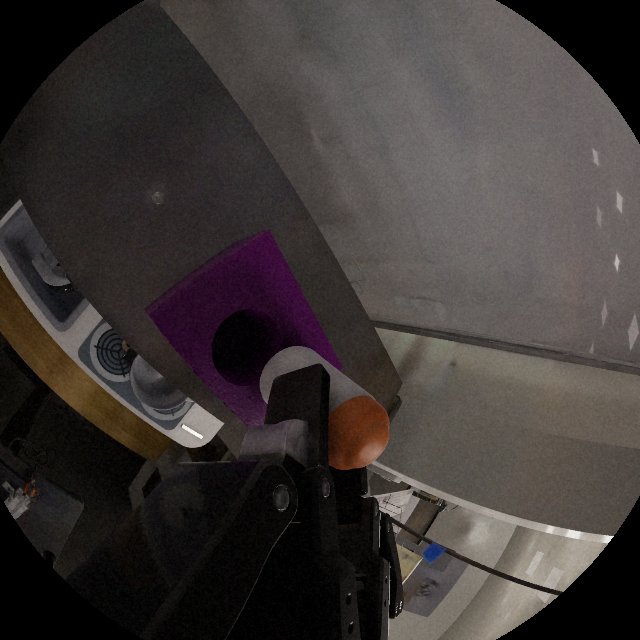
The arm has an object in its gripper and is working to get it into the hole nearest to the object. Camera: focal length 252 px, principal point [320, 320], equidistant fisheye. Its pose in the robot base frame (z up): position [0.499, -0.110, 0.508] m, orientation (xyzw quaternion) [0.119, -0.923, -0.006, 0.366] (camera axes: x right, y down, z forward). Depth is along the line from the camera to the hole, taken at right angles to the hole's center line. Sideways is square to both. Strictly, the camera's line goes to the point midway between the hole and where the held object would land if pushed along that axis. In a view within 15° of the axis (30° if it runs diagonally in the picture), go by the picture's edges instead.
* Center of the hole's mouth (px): [248, 348]
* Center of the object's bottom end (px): [290, 376]
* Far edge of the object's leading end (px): [312, 386]
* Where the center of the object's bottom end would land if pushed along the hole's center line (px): [285, 374]
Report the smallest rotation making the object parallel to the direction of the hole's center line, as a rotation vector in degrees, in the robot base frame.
[11, -6, 0]
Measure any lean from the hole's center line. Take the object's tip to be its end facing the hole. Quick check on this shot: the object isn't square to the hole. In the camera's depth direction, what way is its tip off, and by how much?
Away from the camera, 3°
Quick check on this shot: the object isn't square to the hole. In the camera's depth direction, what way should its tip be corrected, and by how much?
Toward the camera, 3°
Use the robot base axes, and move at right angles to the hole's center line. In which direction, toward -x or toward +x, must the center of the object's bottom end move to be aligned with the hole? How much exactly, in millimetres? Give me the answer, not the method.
+x, 24.0 mm
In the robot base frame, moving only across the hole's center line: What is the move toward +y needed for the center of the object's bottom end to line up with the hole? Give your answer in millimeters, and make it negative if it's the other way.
-10.2
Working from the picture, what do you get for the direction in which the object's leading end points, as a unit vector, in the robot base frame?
[-0.10, -0.19, -0.98]
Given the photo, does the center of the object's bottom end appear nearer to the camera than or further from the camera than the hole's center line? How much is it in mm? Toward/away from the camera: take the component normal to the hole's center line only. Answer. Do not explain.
Further, 25.8 mm
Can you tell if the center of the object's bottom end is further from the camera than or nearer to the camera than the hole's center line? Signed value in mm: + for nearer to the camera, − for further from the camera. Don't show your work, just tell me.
-25.8
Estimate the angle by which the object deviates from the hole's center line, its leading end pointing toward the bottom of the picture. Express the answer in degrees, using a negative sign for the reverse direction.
-12
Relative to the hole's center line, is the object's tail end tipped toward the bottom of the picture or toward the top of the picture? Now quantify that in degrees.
Down, 12 deg
